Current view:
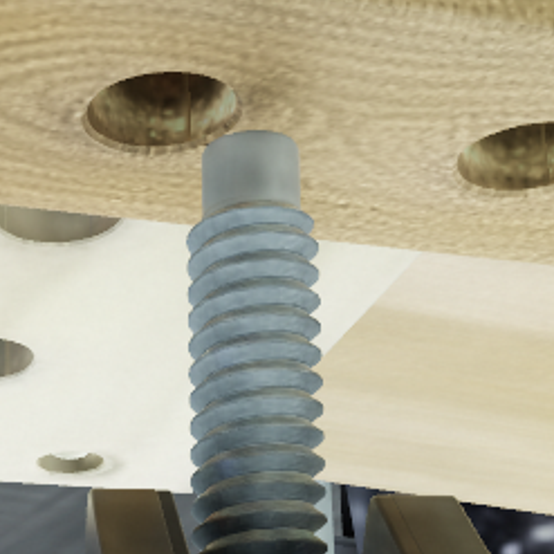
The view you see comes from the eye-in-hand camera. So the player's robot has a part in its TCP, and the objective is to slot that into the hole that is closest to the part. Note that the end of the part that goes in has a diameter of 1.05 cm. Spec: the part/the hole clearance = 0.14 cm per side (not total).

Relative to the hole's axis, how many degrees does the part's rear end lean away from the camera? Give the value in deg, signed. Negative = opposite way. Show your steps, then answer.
If it were straight, the part would be seen about 61° from end-on
It's seen about 65° from end-on
Its rear end leans 65 - 61 = 4° away from the camera, so its leading end points towards the camera
So: 4

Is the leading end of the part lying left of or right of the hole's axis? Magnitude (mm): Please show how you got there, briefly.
Leading end at (249, 148), hole at (161, 114)
Gap along the axis ≈ 4.4 mm
Pushed straight in, it lands at (247, 104)
Its miss has a component of 86.7 px right
Scale that way ≈ 11.5 px/mm
Offset = 86.7 / 11.5 = 7.5 mm
So: 7.5 mm right

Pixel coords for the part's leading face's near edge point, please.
(250, 126)

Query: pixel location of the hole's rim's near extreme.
(158, 74)

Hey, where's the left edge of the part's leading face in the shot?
(201, 151)

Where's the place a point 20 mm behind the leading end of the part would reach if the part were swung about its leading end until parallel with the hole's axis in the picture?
(259, 360)

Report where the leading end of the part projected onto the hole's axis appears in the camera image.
(163, 158)

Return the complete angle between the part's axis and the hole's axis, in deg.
3
